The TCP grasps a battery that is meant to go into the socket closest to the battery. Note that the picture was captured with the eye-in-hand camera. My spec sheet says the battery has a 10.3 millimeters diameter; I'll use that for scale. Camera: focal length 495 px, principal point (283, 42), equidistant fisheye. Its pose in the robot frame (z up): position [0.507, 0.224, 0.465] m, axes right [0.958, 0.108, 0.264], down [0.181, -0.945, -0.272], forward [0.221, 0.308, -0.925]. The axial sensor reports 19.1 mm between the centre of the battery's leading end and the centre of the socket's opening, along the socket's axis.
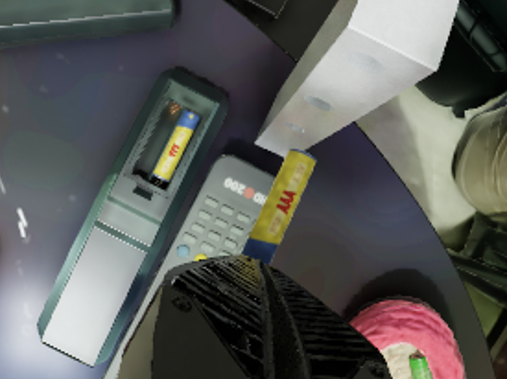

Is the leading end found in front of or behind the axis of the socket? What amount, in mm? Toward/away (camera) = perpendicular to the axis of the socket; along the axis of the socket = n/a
Can't tell exactly from this view: somewhere between 7.0 mm in front and 3.0 mm behind. A closer look or another angle would help.
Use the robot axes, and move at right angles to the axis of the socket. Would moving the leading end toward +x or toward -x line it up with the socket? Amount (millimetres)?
-x, 1.8 mm
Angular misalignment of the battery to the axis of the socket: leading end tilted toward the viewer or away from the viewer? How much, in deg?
Away, 2 degrees
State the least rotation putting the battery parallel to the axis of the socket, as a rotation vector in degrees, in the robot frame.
[2, -1, 0]
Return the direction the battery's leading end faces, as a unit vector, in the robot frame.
[0.33, 0.94, -0.03]
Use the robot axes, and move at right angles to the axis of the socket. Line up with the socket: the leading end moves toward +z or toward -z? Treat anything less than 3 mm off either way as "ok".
ok
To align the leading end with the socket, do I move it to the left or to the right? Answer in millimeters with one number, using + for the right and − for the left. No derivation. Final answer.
-2.1
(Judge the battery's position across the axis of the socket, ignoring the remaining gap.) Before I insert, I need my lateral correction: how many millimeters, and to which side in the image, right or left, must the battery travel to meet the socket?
2.1 mm, left
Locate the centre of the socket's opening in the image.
(319, 103)
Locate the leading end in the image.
(303, 153)
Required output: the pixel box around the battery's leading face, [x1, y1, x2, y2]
[289, 147, 317, 160]
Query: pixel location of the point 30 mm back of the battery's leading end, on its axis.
(267, 232)
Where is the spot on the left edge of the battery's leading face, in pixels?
(289, 147)
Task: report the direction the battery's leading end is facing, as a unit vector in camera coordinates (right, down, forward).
[0.41, -0.83, 0.39]
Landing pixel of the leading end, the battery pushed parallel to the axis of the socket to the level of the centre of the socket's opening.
(324, 105)
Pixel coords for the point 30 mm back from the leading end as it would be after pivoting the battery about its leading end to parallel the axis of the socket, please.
(267, 232)
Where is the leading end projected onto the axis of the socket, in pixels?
(297, 151)
